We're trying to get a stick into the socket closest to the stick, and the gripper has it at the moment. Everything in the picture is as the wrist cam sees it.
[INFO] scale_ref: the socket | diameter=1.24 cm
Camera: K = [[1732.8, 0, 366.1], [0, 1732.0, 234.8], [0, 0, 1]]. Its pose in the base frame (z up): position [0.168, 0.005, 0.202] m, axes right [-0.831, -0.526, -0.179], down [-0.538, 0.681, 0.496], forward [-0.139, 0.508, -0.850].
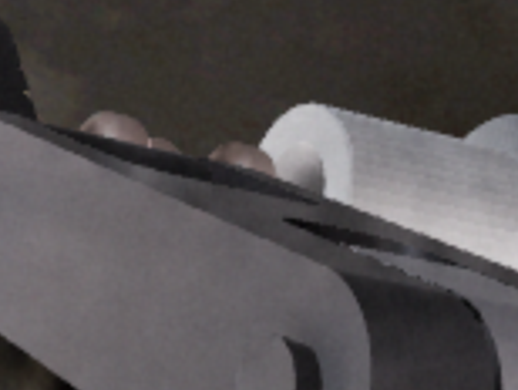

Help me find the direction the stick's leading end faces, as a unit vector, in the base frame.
[-0.84, -0.01, -0.54]
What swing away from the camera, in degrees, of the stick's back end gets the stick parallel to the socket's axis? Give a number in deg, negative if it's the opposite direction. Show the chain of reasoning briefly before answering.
Leading end at (255, 198)
10 mm back along its center line: (179, 182)
If it were straight, that would be at (180, 183)
The difference has a component of 0.6 px farther from the camera
At about 4.47 px/mm, that's 0.6 / 4.47 = 0.1 mm
Its back end leans asin(0.1 / 10) = 1° that way, so its leading end points closer to the camera
Answer: -1
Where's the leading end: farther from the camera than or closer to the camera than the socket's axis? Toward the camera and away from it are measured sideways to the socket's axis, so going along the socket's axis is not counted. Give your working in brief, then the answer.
Leading end at (255, 198), socket at (293, 195)
Gap along the axis ≈ 5.7 mm
Pushed straight in, it lands at (296, 207)
Its miss has a component of 5.2 px closer to the camera
Scale that way ≈ 4.72 px/mm
Offset = 5.2 / 4.72 = 1.1 mm
Answer: closer
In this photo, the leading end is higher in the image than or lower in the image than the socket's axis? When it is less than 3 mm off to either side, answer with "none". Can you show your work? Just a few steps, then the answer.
Leading end at (255, 198), socket at (293, 195)
Gap along the axis ≈ 5.7 mm
Pushed straight in, it lands at (296, 207)
Its miss has a component of 11.4 px down in the image
Scale that way ≈ 8.62 px/mm
Offset = 11.4 / 8.62 = 1.3 mm
Answer: none
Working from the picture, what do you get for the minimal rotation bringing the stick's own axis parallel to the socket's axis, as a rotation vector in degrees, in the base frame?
[0, -1, 0]
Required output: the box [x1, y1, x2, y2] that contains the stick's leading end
[228, 149, 284, 248]
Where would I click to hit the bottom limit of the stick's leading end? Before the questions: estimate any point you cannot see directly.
(244, 248)
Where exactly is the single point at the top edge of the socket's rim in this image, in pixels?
(304, 142)
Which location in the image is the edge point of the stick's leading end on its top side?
(266, 149)
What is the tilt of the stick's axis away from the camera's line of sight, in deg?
59 degrees
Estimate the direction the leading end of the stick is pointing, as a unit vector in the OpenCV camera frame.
[0.80, 0.17, 0.57]
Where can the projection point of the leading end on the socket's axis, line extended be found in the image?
(252, 186)
